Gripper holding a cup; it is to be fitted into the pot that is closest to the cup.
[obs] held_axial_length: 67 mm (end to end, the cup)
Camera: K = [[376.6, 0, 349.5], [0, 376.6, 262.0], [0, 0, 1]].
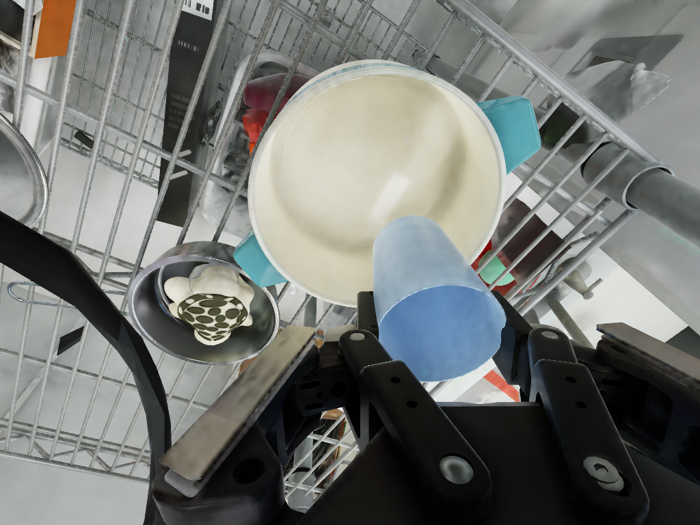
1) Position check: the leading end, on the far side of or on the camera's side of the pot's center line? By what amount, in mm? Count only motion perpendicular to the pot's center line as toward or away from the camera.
25.1 mm to the far side
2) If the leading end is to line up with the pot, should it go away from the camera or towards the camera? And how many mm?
25.1 mm towards
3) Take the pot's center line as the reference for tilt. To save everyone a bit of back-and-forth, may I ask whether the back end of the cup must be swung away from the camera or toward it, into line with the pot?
Away
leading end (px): (409, 247)
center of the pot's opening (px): (378, 210)
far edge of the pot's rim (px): (407, 299)
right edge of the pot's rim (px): (502, 171)
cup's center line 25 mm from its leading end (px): (418, 274)
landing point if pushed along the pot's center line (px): (408, 246)
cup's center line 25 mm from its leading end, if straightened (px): (419, 276)
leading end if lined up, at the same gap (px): (378, 211)
